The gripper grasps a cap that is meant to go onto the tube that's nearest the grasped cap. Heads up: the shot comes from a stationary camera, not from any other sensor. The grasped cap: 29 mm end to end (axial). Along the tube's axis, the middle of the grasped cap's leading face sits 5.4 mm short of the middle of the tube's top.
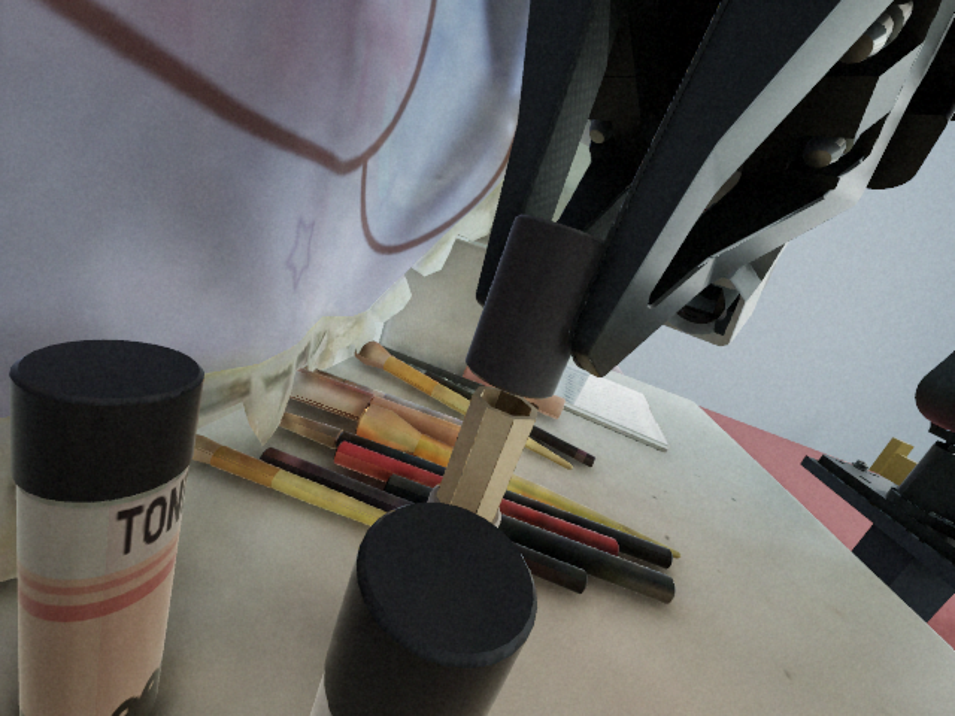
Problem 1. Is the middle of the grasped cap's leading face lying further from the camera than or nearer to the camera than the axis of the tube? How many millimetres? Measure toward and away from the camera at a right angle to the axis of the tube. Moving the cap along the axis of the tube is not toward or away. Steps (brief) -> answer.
Bottom at [508, 377], tube at [506, 402]
Gap along the axis ≈ 5.4 mm
Pushed straight on, it lands at [499, 401]
Its miss has a component of 2.3 px nearer to the camera
Scale that way ≈ 1.78 px/mm
Offset = 2.3 / 1.78 = 1.3 mm
=> 1.3 mm nearer

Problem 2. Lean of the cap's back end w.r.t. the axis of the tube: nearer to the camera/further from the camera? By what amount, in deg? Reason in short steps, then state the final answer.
If it were straight, the cap would be seen about 73° from end-on
It's seen about 73° from end-on
Its back end leans 73 - 73 = 0°
=> 0°

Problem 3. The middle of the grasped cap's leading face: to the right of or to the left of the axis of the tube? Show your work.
Bottom at [508, 377], tube at [506, 402]
Gap along the axis ≈ 5.4 mm
Pushed straight on, it lands at [499, 401]
Its miss has a component of 6.9 px to the left
Scale that way ≈ 4.97 px/mm
Offset = 6.9 / 4.97 = 1.4 mm
=> Left

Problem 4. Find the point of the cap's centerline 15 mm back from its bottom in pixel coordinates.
[536, 306]

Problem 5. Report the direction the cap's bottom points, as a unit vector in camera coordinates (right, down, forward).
[-0.33, 0.91, 0.27]

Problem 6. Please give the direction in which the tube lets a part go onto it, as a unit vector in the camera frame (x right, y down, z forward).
[-0.32, 0.90, 0.28]

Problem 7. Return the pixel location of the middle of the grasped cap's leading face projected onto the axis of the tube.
[516, 378]

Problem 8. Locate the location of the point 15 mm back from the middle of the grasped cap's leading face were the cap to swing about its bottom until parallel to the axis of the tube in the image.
[536, 306]
